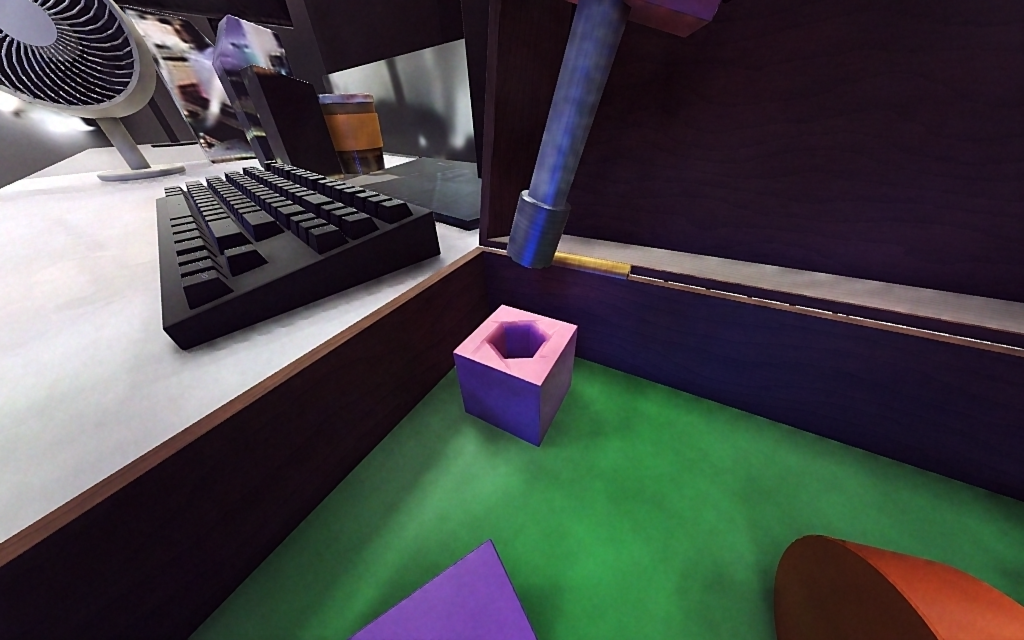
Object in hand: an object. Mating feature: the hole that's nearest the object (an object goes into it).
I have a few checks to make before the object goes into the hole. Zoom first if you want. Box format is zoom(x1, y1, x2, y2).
zoom(360, 0, 760, 400)
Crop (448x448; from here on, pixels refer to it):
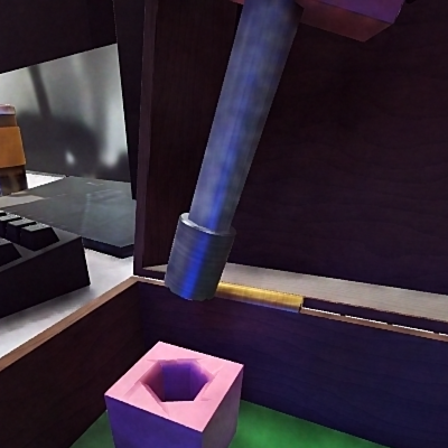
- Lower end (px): (189, 288)
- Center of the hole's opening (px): (176, 378)
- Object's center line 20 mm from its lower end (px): (218, 189)
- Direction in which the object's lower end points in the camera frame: [-0.23, 0.77, 0.59]
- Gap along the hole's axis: 22.7 mm
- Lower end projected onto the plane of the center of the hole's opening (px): (189, 370)
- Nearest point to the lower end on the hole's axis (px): (173, 294)

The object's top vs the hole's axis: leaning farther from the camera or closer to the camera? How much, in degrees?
1° closer

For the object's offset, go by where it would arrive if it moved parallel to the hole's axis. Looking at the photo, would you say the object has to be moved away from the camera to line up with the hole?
No

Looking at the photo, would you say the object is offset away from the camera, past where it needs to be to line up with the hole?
Yes

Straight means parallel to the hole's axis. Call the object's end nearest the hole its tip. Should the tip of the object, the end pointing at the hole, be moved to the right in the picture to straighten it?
Yes

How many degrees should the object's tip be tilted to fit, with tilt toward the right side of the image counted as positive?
16°
